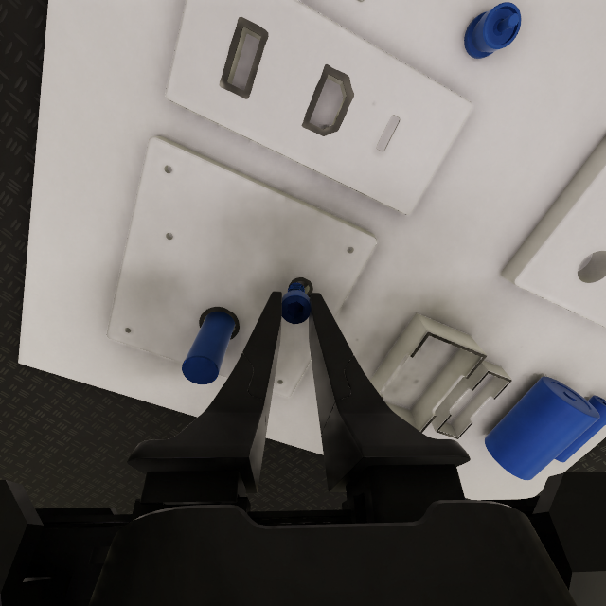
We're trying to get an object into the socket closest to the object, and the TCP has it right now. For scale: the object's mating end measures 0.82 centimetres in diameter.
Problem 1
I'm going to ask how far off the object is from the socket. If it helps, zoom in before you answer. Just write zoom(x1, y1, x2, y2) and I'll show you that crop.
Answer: zoom(250, 250, 350, 350)
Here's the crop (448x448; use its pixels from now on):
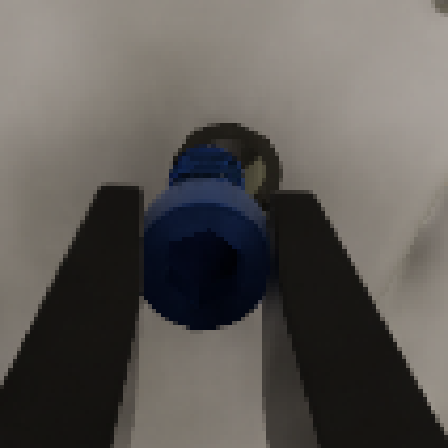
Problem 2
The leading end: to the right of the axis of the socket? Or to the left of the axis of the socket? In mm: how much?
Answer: 2.3 mm left
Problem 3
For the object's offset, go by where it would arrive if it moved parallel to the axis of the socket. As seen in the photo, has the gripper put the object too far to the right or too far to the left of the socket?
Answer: It has put it too far to the left.
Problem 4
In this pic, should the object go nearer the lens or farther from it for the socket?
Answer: Farther
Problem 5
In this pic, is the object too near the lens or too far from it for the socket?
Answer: Too near
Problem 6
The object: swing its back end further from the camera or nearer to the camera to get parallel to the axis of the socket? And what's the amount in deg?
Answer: 8° further
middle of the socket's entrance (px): [227, 174]
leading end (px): [206, 179]
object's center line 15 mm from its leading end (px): [204, 223]
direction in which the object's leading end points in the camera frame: [-0.01, -0.33, 0.94]
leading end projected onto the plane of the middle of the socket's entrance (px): [206, 151]
